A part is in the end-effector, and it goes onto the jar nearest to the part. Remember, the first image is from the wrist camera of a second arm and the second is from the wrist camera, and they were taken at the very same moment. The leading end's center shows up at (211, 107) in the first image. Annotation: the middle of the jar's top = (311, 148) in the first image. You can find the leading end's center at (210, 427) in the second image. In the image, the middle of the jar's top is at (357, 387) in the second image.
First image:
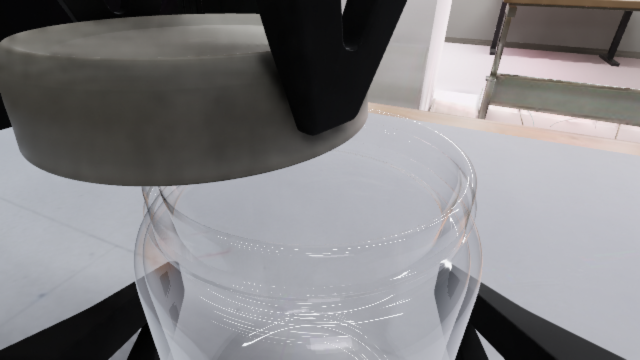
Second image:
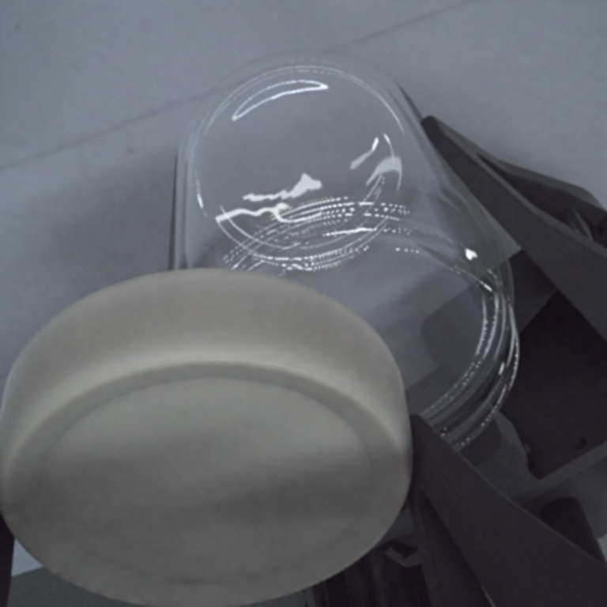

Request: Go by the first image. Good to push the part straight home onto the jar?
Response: No. Move the part 24 mm to the right and 22 mm nearer to the camera. Then guide it straight on.
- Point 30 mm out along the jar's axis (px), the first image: (313, 4)
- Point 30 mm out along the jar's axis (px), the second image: (386, 500)
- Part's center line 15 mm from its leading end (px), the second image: (211, 484)
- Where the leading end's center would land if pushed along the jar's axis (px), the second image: (210, 416)
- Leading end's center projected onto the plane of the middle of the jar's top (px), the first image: (213, 118)
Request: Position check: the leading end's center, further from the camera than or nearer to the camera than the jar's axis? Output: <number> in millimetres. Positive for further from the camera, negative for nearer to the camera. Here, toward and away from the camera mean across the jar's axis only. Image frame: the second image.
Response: 2
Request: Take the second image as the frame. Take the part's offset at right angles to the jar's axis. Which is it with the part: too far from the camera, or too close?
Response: Too far from the camera, 2 mm.
